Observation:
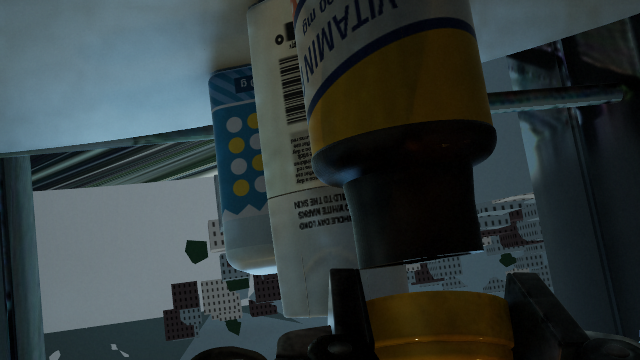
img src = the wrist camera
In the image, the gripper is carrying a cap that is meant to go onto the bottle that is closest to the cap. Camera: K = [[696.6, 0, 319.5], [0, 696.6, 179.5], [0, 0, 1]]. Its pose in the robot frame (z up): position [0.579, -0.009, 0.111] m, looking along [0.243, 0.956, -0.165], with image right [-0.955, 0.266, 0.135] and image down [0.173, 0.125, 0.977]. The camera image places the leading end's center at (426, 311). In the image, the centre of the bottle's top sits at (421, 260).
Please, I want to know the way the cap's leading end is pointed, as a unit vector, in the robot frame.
[-0.04, 0.27, -0.96]
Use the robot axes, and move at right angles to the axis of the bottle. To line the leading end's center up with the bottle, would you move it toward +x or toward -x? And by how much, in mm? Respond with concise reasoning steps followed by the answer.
Move to the right ≈ 0.6 mm, along [-0.99, 0.12, 0.00]
Move further from the camera ≈ 0.2 mm, along [0.12, 0.99, 0.00]
x: 0.6 × -0.99 + 0.2 × 0.12 = -0.6 mm
Answer: -x, 0.6 mm
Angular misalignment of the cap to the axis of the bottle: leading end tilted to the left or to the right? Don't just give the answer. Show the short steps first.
Leading end at (426, 311)
10 mm back along its center line: (430, 352)
If it were straight, that would be at (433, 352)
The difference has a component of 2.8 px to the left
At about 4.12 px/mm, that's 2.8 / 4.12 = 0.7 mm
Its rear end leans asin(0.7 / 10) = 4° that way, so its leading end points to the right
Answer: Right
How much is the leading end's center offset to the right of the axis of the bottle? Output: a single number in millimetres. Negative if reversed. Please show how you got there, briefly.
Leading end at (426, 311), bottle at (421, 260)
Gap along the axis ≈ 12.6 mm
Pushed straight on, it lands at (418, 261)
Its miss has a component of 2.3 px to the left
Scale that way ≈ 4.0 px/mm
Offset = 2.3 / 4.0 = 0.6 mm
Answer: -0.6
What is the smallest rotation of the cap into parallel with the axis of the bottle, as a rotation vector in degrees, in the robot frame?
[-16, -2, 0]
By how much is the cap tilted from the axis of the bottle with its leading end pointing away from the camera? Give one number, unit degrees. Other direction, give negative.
15
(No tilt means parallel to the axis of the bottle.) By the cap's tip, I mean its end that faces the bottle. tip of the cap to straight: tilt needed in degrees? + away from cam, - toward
-15°
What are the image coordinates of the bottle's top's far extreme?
(421, 262)
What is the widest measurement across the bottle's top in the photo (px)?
127 px
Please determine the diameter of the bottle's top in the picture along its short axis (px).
5 px
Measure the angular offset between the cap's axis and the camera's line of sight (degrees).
77°
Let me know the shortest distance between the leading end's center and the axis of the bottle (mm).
0.6 mm
